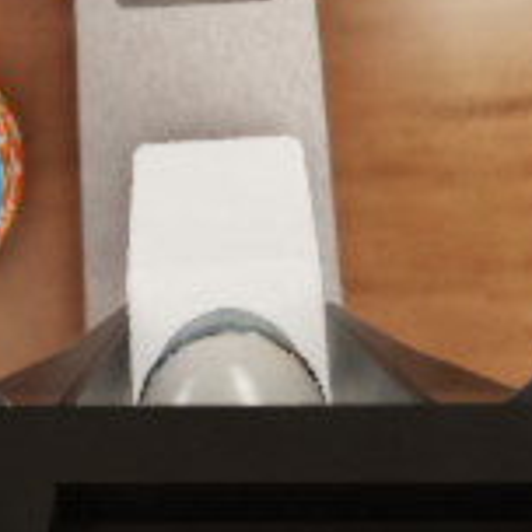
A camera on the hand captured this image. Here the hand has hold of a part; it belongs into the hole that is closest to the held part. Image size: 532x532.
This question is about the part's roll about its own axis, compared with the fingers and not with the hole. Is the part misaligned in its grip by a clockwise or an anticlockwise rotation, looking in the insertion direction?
Anticlockwise
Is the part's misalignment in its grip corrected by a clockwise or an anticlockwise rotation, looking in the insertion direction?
Clockwise
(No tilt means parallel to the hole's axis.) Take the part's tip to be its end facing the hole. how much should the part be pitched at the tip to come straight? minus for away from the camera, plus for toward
-4°
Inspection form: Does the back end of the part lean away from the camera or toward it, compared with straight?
The back end leans 4° away from the camera.
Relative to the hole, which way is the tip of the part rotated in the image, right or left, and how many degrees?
Left, 2 degrees
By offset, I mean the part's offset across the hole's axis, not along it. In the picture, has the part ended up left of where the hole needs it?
No
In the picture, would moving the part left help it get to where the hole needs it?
Yes
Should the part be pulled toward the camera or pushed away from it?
pushed
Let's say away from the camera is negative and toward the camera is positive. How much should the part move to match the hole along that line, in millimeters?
-9 mm
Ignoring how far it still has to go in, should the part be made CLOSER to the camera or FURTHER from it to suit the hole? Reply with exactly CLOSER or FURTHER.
FURTHER
